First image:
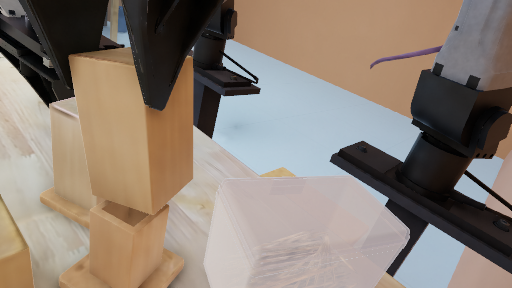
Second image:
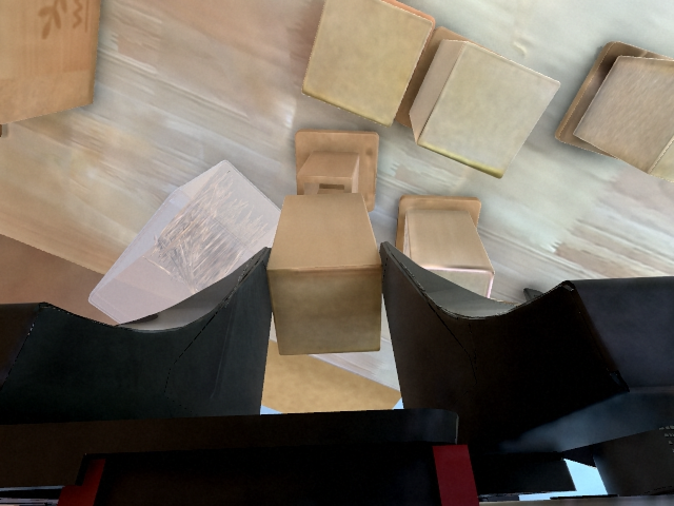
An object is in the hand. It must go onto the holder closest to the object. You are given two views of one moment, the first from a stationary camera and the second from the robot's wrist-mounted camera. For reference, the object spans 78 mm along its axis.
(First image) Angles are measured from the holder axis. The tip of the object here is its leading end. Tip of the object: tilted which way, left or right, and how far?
9° to the right
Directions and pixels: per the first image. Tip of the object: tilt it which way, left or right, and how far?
9° to the left
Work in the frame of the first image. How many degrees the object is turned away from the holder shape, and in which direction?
3° counterclockwise
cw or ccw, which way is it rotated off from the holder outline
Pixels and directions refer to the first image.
ccw
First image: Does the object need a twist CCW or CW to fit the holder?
It needs a 3° twist CW.
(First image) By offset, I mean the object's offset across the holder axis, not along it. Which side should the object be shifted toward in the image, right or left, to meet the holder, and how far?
Left, 6.8 mm
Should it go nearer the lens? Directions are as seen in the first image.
Yes
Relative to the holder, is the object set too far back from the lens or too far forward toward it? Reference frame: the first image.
Too far back from the lens, 11.7 mm.
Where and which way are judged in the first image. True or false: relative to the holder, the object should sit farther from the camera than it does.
False
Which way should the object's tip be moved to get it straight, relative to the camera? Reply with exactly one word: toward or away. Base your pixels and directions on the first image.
away
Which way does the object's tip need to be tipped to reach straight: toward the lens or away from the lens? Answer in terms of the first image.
Away from the lens, by 4°.
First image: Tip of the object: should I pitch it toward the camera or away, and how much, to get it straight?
Away, 4°
